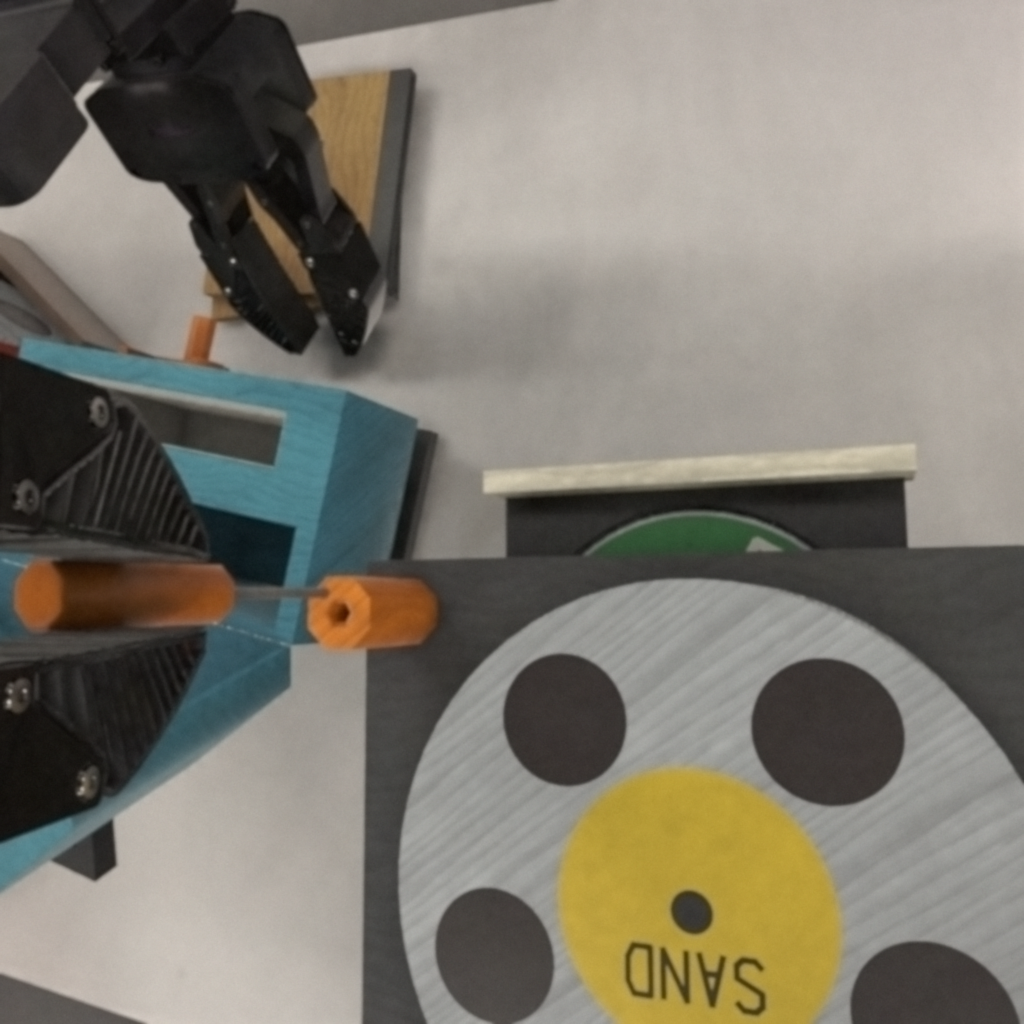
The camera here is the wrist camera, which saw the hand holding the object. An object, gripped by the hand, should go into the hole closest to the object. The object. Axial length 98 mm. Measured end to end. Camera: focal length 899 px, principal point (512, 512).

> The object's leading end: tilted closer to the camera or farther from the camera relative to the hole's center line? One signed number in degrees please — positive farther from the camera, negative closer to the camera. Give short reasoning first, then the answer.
Leading end at (327, 592)
50 mm back along its center line: (208, 593)
If it were straight, that would be at (212, 590)
The difference has a component of 4.0 px farther from the camera
At about 3.27 px/mm, that's 4.0 / 3.27 = 1.2 mm
Its back end leans asin(1.2 / 50) = 1° that way, so its leading end points closer to the camera
Final answer: -1
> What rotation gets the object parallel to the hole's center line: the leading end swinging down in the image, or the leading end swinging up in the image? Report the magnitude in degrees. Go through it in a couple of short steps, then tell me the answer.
Leading end at (327, 592)
50 mm back along its center line: (208, 593)
If it were straight, that would be at (212, 590)
The difference has a component of 2.9 px down in the image
At about 4.09 px/mm, that's 2.9 / 4.09 = 0.7 mm
Its back end leans asin(0.7 / 50) = 1° that way, so its leading end points up in the image
Final answer: 1 degree down
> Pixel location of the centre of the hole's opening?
(338, 612)
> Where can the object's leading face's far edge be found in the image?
(322, 592)
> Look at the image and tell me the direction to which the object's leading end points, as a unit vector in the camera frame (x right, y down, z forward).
[0.40, 0.08, 0.92]
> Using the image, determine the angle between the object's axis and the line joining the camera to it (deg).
35
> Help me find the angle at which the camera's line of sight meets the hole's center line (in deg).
33
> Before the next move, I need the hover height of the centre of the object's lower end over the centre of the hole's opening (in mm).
6.5
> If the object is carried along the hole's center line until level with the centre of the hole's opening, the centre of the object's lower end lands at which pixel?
(339, 593)
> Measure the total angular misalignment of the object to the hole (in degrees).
2
